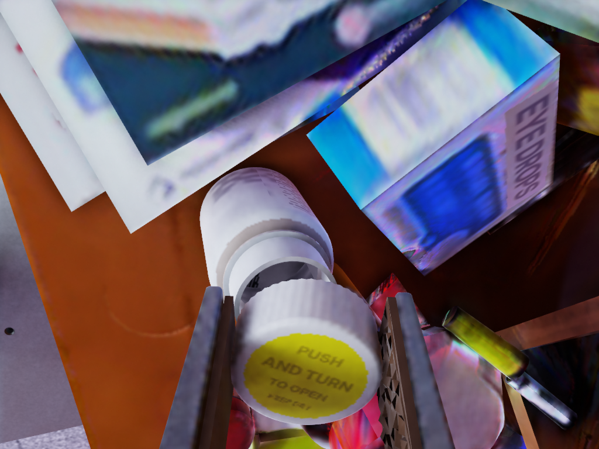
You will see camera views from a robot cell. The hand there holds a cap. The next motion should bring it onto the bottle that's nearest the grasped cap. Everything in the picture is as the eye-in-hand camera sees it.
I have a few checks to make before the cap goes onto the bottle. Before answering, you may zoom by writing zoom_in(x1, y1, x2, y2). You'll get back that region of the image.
zoom_in(180, 180, 430, 430)
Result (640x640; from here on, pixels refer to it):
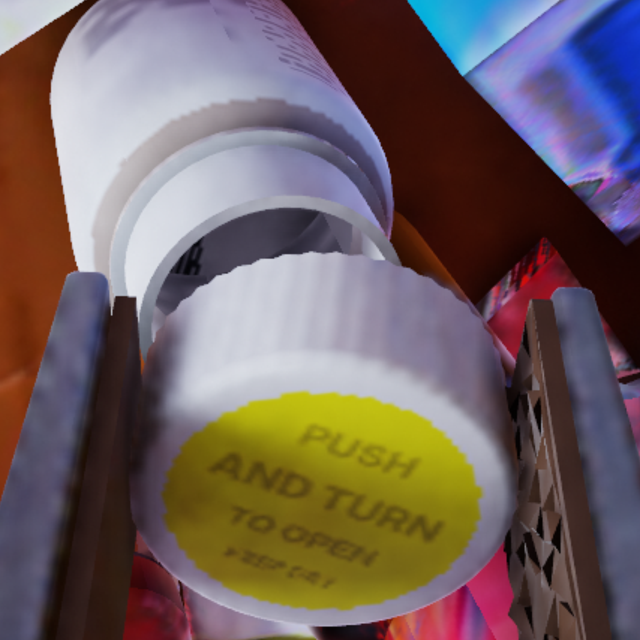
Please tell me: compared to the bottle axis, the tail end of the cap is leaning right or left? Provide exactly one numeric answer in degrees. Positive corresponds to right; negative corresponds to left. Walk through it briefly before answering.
Leading end at (323,394)
10 mm back along its center line: (322,467)
If it were straight, that would be at (348,454)
The difference has a component of 29.3 px left
At about 10.34 px/mm, that's 29.3 / 10.34 = 2.8 mm
Its tail end leans asin(2.8 / 10) = 16° that way, so its leading end points right
Answer: -16
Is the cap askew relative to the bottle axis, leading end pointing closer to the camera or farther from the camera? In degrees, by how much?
Closer, 3°
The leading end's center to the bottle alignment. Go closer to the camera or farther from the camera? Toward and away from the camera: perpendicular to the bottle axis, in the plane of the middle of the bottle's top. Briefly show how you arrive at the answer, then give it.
Leading end at (323,394), bottle at (275,317)
Gap along the axis ≈ 14.7 mm
Pushed straight on, it lands at (291,318)
Its miss has a component of 6.7 px farther from the camera
Scale that way ≈ 7.3 px/mm
Offset = 6.7 / 7.3 = 0.9 mm
Answer: Closer
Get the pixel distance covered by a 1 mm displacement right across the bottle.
8.9
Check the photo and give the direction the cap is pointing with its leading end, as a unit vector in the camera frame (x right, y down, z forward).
[0.02, -0.53, 0.85]
